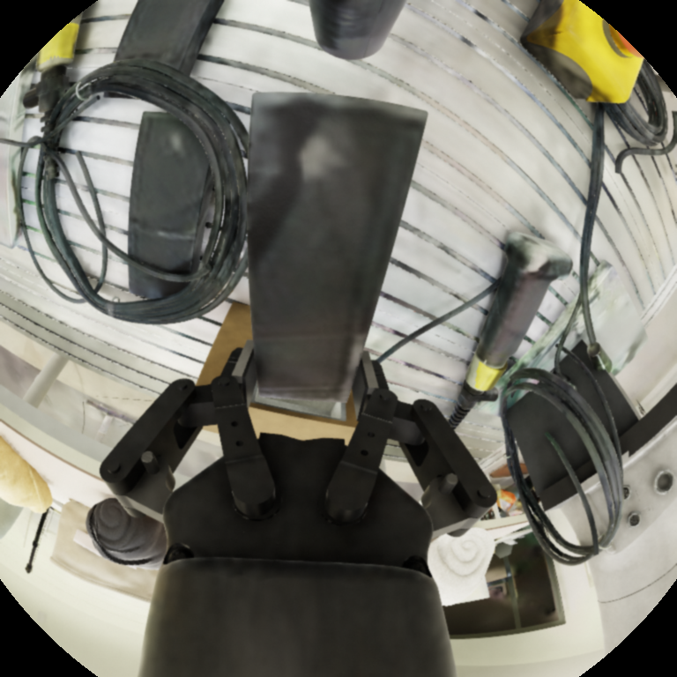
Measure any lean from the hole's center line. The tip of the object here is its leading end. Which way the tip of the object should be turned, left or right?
It should be turned to the left.
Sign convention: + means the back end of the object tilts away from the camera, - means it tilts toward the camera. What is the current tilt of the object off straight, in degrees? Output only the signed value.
-8
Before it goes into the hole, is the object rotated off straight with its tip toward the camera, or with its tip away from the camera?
It's rotated with its tip away from the camera.
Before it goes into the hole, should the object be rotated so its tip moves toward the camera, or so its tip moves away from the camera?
It should be rotated so its tip moves toward the camera.
